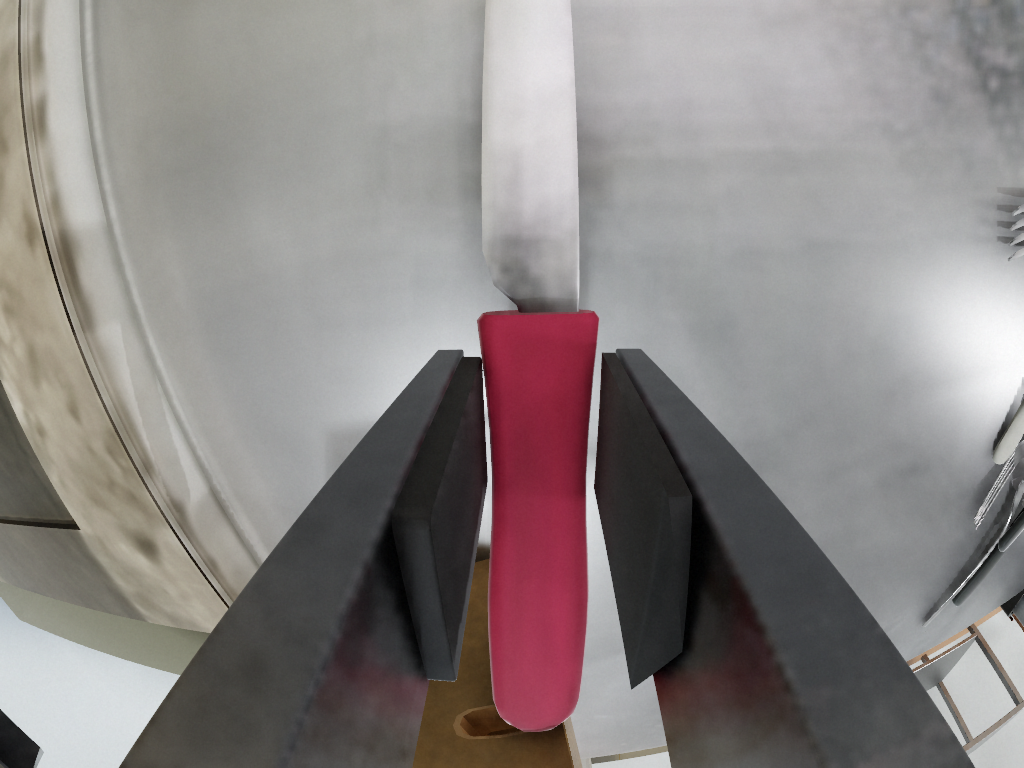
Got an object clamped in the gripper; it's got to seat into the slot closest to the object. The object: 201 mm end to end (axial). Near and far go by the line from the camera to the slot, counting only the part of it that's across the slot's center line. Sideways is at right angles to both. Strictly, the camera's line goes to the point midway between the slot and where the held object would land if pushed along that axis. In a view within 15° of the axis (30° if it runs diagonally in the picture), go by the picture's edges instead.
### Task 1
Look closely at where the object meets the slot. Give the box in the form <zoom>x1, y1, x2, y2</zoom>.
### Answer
<zoom>290, 378, 680, 768</zoom>
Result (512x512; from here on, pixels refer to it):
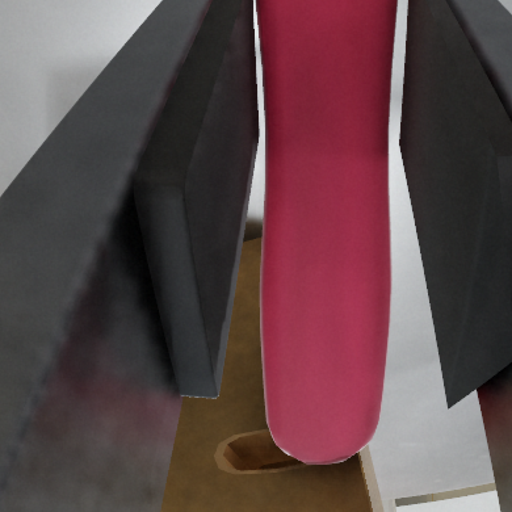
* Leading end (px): [322, 455]
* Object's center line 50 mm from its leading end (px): [328, 271]
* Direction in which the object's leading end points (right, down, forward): [0.02, 0.96, 0.28]
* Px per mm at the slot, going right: 4.8
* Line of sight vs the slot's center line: 29°
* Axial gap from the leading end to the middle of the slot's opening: 3 mm
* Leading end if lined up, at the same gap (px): [269, 443]
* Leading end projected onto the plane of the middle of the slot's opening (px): [327, 461]
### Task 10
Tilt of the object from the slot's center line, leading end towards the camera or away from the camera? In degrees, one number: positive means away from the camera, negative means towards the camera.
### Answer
0
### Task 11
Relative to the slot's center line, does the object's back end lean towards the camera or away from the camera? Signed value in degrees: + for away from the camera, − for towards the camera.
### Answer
0
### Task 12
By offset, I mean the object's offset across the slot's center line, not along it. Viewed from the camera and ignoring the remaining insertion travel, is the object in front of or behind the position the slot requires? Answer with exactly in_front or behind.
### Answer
in_front
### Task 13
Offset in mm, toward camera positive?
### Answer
9 mm
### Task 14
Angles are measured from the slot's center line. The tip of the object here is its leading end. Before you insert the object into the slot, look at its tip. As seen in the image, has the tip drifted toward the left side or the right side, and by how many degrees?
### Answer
The left side, 17 degrees
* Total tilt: 17°
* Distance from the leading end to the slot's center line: 12 mm
